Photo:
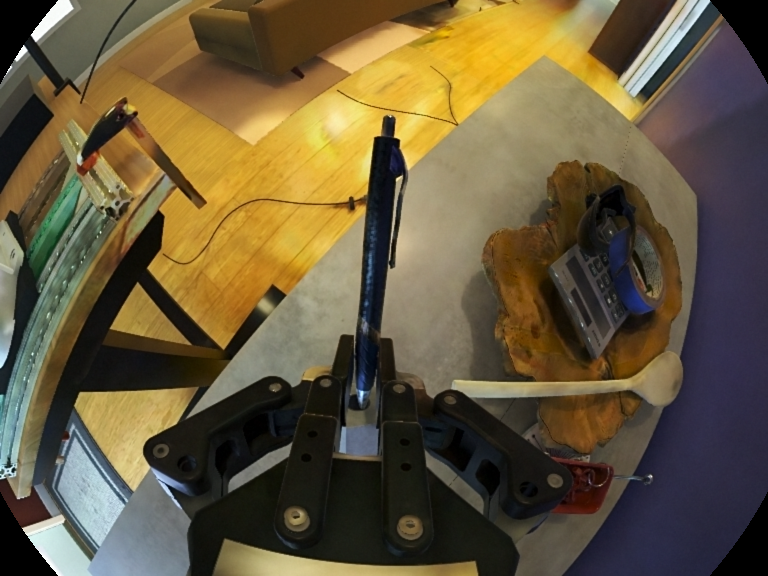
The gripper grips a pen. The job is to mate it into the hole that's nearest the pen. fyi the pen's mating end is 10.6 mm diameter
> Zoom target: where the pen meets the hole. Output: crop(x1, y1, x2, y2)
crop(310, 350, 420, 460)
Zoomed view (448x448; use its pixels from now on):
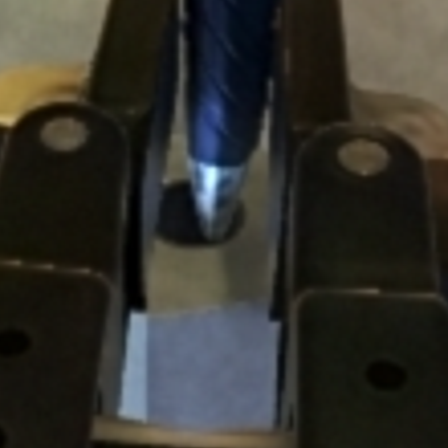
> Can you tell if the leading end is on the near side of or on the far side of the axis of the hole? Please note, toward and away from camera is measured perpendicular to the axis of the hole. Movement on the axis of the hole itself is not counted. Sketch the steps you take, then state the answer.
Leading end at (214, 233), hole at (192, 213)
Gap along the axis ≈ 1.6 mm
Pushed straight in, it lands at (213, 241)
Its miss has a component of 26.9 px to the near side
Scale that way ≈ 4.75 px/mm
Offset = 26.9 / 4.75 = 5.7 mm
Answer: near side
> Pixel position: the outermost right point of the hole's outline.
(240, 216)
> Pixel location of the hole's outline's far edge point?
(194, 183)
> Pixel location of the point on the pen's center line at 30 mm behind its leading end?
(229, 52)
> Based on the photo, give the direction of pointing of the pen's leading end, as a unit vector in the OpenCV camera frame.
[-0.10, 0.94, 0.32]
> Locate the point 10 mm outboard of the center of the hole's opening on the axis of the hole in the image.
(194, 158)
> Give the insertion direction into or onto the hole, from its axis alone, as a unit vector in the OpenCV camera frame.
[-0.08, 0.94, 0.33]
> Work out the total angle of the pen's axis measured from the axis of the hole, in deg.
1 deg
